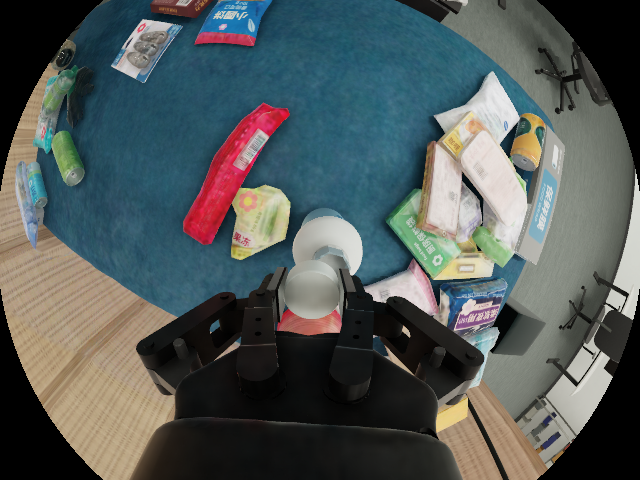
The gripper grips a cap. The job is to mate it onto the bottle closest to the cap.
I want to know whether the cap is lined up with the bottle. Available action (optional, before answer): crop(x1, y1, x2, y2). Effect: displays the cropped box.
crop(230, 200, 370, 340)
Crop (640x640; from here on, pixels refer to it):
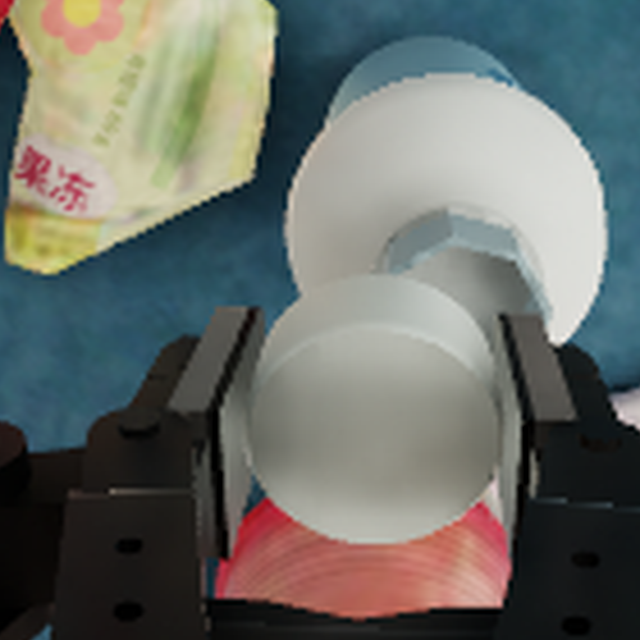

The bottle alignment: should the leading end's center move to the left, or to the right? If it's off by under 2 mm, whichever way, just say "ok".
right

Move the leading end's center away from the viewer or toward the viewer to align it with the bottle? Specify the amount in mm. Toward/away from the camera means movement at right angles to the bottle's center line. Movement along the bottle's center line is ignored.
1 mm toward
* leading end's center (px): (376, 385)
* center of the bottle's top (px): (462, 322)
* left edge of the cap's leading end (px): (257, 392)
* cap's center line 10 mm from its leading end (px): (375, 418)
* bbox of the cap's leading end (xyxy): [257, 275, 495, 485]
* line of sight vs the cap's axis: 28°
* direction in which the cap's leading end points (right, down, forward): [-0.02, -0.28, 0.96]
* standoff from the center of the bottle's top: 19 mm
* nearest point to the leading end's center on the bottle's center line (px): (471, 371)
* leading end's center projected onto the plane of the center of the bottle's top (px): (377, 335)
